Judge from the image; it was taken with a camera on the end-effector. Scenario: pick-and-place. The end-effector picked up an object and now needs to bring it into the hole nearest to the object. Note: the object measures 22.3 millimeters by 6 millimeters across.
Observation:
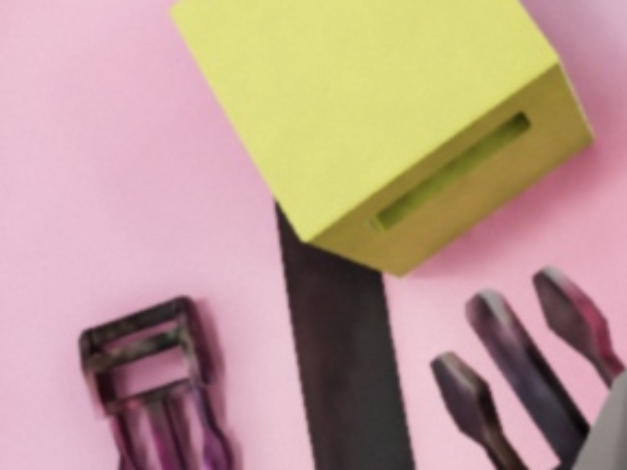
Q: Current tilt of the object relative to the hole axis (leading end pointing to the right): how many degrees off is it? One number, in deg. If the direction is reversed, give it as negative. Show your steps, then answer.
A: Leading end at [478, 296]
10 mm back along its center line: [527, 371]
If it were straight, that would be at [529, 371]
The difference has a component of 1.5 px to the left
At about 9.2 px/mm, that's 1.5 / 9.2 = 0.2 mm
Its back end leans asin(0.2 / 10) = 1° that way, so its leading end points to the right
So: 1
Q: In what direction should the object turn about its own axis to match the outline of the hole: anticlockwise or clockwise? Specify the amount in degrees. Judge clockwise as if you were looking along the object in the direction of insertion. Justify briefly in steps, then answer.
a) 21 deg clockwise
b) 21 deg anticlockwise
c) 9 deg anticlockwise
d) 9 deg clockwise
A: Across its leading end, its midline runs from [465, 307] to [491, 285]
Matched to the hole, that would run from [462, 307] to [493, 285]
So it's rolled about 21° anticlockwise
So: a
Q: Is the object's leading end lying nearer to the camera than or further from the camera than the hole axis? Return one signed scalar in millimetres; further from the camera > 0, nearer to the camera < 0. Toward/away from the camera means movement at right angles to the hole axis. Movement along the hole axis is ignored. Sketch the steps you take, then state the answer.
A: Leading end at [478, 296], hole at [449, 173]
Gap along the axis ≈ 19.5 mm
Pushed straight in, it lands at [385, 156]
Its miss has a component of 49.8 px nearer to the camera
Scale that way ≈ 2.55 px/mm
Offset = 49.8 / 2.55 = 19.5 mm
So: -19.5
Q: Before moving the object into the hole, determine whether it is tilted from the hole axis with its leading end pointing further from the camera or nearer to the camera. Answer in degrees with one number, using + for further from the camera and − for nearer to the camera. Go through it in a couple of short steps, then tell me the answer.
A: Leading end at [478, 296]
10 mm back along its center line: [527, 371]
If it were straight, that would be at [529, 371]
The difference has a component of 0.6 px nearer to the camera
At about 1.03 px/mm, that's 0.6 / 1.03 = 0.6 mm
Its back end leans asin(0.6 / 10) = 3° that way, so its leading end points further from the camera
So: 3
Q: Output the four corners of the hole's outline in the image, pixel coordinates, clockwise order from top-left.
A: [363, 223], [522, 110], [532, 126], [382, 233]
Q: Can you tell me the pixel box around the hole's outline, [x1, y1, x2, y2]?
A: [363, 110, 532, 233]
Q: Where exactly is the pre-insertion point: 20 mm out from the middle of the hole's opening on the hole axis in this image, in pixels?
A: [534, 298]
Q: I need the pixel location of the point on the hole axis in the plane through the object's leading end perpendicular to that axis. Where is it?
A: [532, 295]
